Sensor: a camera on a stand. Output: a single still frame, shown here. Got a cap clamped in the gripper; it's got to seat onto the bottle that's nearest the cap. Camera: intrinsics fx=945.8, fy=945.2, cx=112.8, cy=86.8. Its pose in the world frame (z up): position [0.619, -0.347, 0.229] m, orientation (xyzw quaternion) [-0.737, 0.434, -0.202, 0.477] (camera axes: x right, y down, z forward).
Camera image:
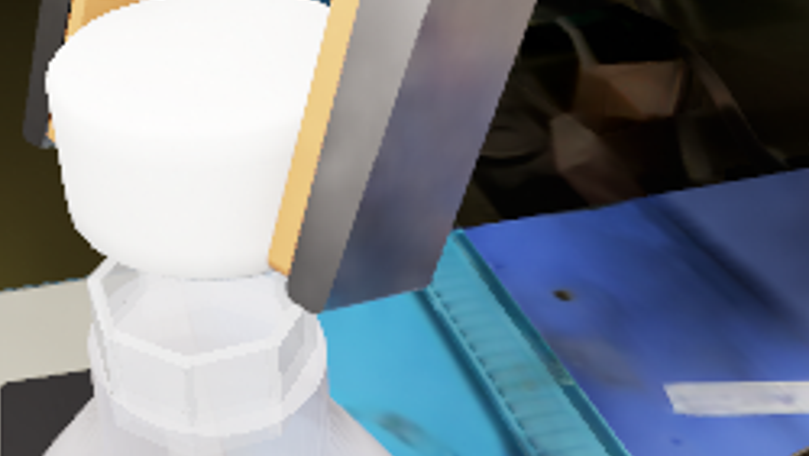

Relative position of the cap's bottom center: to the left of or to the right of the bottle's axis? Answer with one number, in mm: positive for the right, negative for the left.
2.7

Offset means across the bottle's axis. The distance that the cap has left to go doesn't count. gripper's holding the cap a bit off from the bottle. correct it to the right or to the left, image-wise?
to the left

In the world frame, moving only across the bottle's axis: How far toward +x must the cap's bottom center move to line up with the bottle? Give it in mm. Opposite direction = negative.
-0.7

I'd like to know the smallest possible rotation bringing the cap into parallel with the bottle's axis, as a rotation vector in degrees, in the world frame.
[1, 0, 0]

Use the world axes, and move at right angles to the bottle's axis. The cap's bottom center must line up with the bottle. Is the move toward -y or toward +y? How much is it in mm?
+y, 2.7 mm

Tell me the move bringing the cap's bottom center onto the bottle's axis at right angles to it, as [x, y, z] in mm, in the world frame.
[-0.7, 2.7, 0.0]

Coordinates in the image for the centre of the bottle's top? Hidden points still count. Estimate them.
(199, 283)

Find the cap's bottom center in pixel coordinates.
(217, 190)

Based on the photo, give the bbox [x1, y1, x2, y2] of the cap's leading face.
[70, 115, 371, 289]

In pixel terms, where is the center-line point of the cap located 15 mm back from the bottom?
(205, 57)

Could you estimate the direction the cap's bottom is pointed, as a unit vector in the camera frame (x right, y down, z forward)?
[0.13, 0.88, 0.46]

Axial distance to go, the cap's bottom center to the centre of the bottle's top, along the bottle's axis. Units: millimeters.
12.4 mm

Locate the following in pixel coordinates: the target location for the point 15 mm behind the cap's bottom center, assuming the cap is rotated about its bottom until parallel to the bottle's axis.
(207, 57)

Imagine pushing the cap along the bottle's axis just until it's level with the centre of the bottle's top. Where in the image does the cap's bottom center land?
(224, 286)
